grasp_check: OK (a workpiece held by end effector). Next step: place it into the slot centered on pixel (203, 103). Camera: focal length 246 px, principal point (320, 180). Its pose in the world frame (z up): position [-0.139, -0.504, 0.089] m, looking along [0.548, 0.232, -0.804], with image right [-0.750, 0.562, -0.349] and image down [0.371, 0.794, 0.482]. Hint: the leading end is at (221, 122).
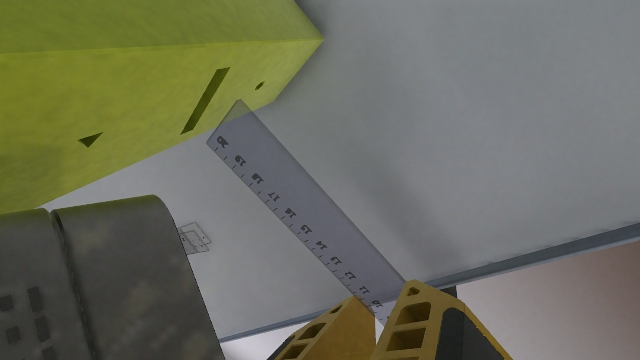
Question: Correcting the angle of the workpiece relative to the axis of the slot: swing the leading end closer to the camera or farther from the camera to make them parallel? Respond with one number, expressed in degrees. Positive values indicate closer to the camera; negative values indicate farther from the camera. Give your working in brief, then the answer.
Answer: If it were straight, the workpiece would be seen about 75° from end-on
It's seen about 76° from end-on
Its rear end leans 76 - 75 = 1° farther from the camera, so its leading end points closer to the camera
Answer: -1
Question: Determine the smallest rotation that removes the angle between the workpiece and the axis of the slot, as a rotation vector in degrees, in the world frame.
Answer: [1, 0, 1]
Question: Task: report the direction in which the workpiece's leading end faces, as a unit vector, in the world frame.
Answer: [0.13, -0.99, 0.01]
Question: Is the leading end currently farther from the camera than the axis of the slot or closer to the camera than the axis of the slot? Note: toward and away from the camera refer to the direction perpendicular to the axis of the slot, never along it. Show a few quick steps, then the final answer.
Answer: Leading end at (221, 122), slot at (203, 103)
Gap along the axis ≈ 4.8 mm
Pushed straight in, it lands at (212, 112)
Its miss has a component of 12.5 px farther from the camera
Scale that way ≈ 1.02 px/mm
Offset = 12.5 / 1.02 = 12.3 mm
Answer: Farther
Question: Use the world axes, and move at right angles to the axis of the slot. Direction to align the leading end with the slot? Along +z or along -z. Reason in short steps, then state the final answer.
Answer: Move right ≈ -0.2 mm, along [-0.72, -0.11, -0.68]
Move farther from the camera ≈ -12.3 mm, along [0.68, 0.10, -0.73]
z: -0.2 × -0.68 + -12.3 × -0.73 = 9.1 mm
Answer: +z
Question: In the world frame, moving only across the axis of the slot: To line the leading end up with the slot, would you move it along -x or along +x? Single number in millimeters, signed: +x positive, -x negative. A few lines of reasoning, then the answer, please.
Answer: Move right ≈ -0.2 mm, along [-0.72, -0.11, -0.68]
Move farther from the camera ≈ -12.3 mm, along [0.68, 0.10, -0.73]
x: -0.2 × -0.72 + -12.3 × 0.68 = -8.2 mm
Answer: -8.2
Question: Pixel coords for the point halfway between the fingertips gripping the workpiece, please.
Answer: (387, 295)
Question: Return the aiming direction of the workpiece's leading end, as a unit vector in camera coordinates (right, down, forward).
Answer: [-0.66, -0.73, -0.17]
